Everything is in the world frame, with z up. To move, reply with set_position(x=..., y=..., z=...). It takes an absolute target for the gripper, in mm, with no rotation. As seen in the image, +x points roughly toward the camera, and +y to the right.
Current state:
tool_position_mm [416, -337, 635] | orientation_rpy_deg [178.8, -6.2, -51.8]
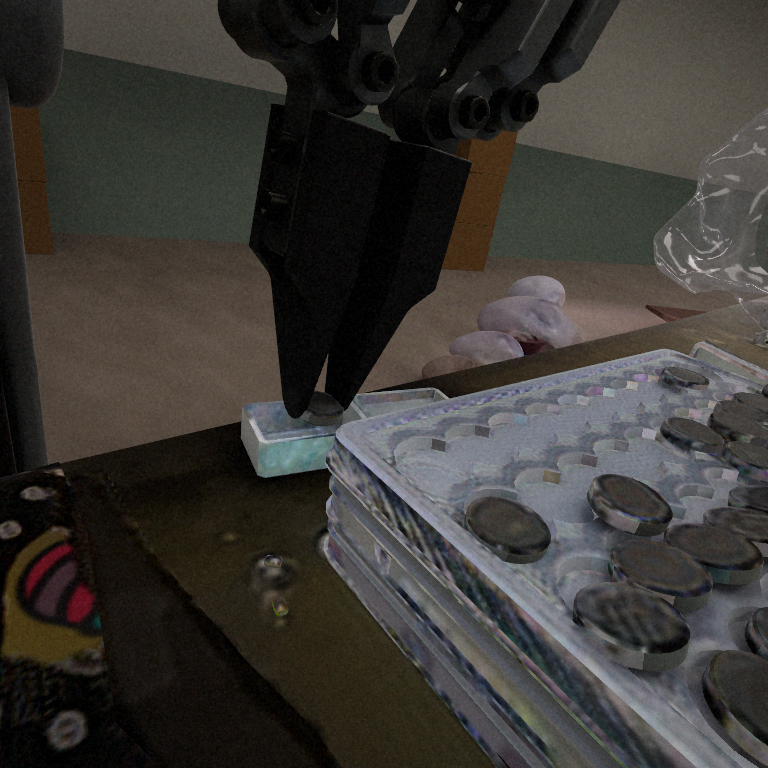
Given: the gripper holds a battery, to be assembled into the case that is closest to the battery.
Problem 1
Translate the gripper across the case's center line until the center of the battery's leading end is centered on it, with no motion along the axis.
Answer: set_position(x=415, y=-339, z=635)
